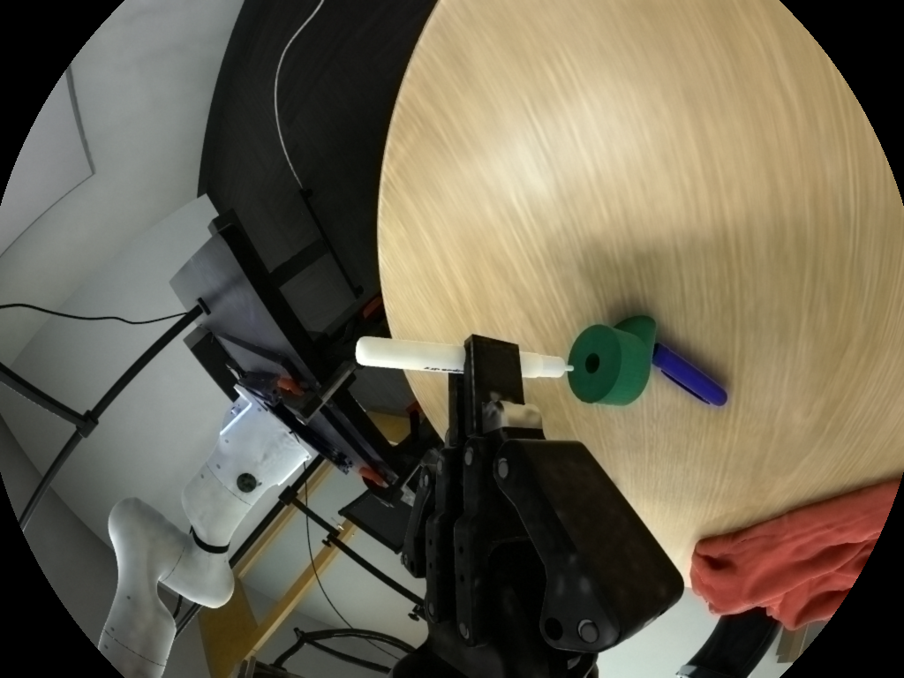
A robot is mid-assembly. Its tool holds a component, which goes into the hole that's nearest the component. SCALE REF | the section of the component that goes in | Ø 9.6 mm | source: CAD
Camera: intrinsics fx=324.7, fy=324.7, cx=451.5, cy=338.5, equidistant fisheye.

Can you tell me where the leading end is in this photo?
(573, 368)
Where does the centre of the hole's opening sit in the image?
(592, 363)
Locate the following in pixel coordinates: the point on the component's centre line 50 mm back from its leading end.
(488, 361)
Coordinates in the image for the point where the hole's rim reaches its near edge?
(599, 364)
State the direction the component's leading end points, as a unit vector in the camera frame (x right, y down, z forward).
[0.90, 0.10, 0.43]
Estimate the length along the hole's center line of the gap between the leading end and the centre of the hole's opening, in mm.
7.1 mm
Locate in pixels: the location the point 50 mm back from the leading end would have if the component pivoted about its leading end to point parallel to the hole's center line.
(483, 351)
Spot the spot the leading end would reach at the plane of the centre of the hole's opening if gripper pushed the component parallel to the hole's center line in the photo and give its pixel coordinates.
(583, 370)
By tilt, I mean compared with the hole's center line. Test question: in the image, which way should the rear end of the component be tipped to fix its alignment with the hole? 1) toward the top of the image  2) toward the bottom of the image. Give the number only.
1
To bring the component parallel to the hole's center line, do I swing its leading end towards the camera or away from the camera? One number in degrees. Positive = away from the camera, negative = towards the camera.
-7
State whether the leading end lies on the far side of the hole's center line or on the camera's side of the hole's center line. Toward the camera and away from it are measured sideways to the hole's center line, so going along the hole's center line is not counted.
far side
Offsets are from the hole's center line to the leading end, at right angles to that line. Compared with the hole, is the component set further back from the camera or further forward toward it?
Further back
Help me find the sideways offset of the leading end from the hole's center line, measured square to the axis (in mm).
7.1 mm
